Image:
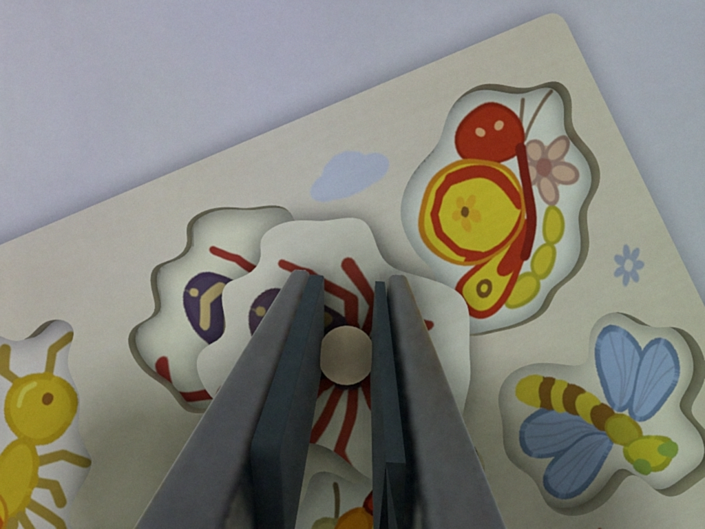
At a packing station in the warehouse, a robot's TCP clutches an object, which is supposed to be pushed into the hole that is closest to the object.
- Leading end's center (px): [337, 346]
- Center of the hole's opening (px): [261, 323]
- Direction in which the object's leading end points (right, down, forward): [0.00, 0.14, 0.99]
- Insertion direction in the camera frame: [-0.07, 0.03, 1.00]
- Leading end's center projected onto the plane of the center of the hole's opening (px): [336, 340]
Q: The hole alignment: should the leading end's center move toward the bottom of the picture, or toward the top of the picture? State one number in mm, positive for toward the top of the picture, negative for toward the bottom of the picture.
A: +5
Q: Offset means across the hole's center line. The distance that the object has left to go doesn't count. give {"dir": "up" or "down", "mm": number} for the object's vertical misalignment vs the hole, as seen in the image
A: {"dir": "down", "mm": 5}
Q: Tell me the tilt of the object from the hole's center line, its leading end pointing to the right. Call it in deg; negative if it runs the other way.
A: +4.3
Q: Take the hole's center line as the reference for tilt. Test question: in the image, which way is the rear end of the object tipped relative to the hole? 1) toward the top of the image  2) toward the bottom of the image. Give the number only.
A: 1
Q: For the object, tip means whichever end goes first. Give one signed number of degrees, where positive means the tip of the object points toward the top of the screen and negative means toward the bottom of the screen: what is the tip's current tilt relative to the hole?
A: -5.9
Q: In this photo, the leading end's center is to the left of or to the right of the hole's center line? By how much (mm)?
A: Right, 20 mm
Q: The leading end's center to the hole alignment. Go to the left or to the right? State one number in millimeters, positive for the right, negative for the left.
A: -20
